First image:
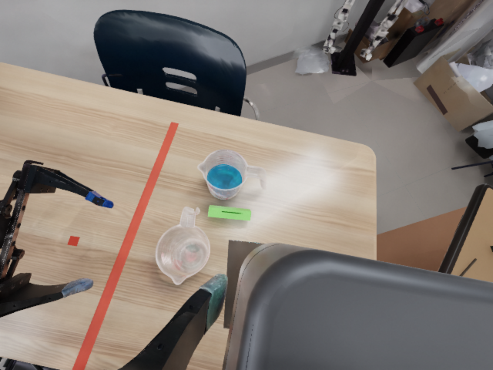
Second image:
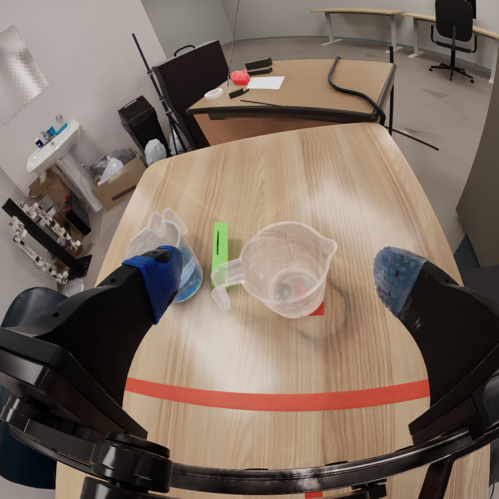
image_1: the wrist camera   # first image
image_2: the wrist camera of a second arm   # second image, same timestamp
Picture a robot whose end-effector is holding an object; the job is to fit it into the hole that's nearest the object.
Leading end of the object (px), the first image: [247, 241]
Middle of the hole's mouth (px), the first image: [232, 212]
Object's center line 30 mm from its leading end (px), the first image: [249, 250]
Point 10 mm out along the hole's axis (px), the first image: [232, 213]
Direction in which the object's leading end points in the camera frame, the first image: [-0.09, -0.05, 0.99]
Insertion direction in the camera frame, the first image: [-0.11, -0.06, 0.99]
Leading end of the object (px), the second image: [228, 81]
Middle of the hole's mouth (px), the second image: [217, 242]
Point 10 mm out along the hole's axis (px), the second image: [218, 237]
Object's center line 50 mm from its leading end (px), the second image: [234, 29]
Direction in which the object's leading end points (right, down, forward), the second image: [-0.13, 0.63, 0.76]
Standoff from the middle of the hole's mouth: 210.6 mm
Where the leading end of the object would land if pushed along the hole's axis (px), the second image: [214, 238]
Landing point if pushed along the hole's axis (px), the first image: [236, 210]
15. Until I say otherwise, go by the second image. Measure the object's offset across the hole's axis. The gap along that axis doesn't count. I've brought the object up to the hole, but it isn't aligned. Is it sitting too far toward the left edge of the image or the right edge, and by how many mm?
The left edge, 5.1 mm
